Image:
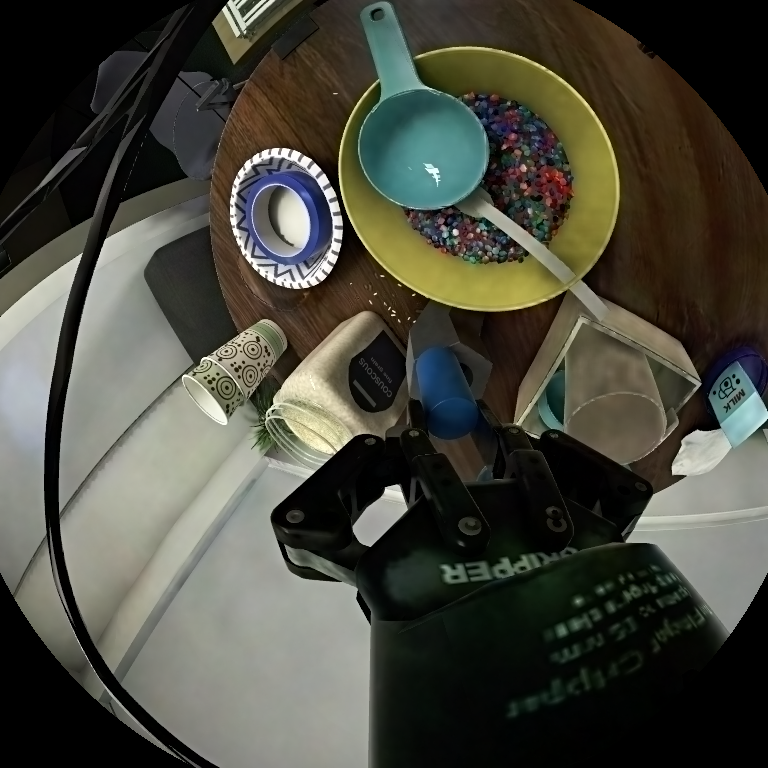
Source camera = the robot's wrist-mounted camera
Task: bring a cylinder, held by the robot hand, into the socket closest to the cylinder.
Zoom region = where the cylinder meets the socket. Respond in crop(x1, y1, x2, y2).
crop(350, 280, 560, 490)
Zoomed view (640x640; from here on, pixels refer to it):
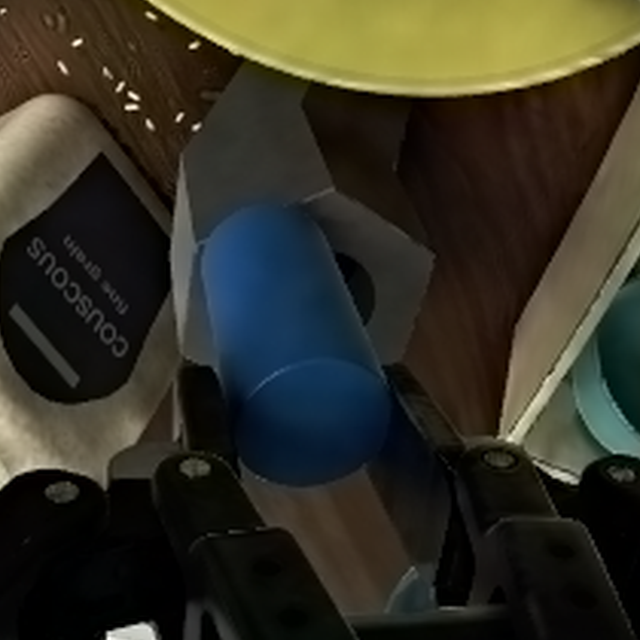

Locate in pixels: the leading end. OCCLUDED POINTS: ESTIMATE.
[265, 260]

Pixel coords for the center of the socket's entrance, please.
[307, 307]

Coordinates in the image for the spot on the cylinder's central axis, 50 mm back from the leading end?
[305, 395]

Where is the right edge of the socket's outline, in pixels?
[375, 289]

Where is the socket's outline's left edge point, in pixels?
[239, 325]

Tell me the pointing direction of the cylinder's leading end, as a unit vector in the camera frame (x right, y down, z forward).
[0.00, -0.54, 0.84]

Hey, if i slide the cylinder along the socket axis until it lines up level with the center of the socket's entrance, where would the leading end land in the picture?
[263, 255]

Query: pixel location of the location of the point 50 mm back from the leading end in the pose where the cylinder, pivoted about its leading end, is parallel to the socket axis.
[302, 419]

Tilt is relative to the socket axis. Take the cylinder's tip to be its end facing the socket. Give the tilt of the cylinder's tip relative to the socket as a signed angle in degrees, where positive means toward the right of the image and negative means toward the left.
-2°

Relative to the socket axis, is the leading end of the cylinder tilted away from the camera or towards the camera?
Away

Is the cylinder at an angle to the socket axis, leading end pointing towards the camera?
No

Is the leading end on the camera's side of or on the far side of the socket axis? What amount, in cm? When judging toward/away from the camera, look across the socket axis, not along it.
Camera's side, 1.86 cm

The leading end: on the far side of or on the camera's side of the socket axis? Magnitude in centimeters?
Camera's side, 1.86 cm

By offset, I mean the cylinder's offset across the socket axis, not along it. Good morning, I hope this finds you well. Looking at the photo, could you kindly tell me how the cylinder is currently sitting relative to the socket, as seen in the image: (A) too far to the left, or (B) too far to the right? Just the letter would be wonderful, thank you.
A
